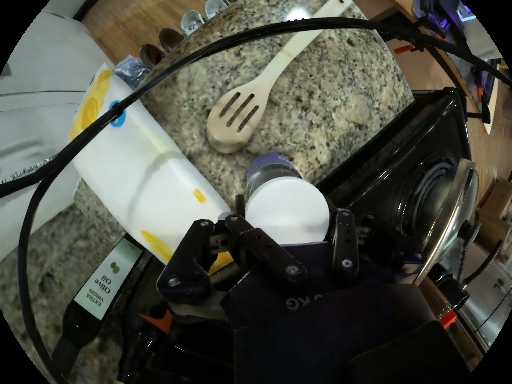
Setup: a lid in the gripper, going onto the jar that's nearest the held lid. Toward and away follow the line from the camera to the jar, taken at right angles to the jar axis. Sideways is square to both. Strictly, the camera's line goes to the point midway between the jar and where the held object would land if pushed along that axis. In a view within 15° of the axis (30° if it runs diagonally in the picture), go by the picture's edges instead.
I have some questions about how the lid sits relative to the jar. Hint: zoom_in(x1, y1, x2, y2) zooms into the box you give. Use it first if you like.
zoom_in(190, 120, 360, 290)
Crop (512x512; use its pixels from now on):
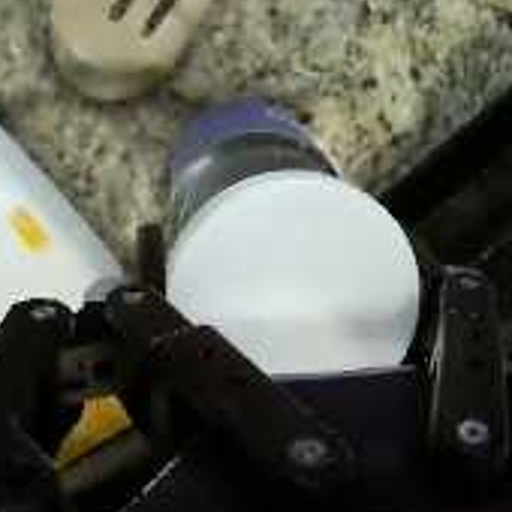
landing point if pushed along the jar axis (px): [262, 230]
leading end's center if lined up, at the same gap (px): [294, 311]
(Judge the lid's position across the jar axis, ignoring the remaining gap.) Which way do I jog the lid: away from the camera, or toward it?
away
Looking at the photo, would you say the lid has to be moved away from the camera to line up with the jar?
Yes
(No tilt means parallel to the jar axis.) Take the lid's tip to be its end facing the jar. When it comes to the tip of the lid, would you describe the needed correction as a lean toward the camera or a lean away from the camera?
Toward
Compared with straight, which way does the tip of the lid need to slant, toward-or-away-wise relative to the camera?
Toward the camera
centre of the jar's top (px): [267, 240]
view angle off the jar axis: 26 degrees
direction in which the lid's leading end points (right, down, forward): [-0.07, -0.18, 0.98]
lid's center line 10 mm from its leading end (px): [297, 312]
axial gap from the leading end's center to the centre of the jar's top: 45.1 mm
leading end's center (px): [288, 299]
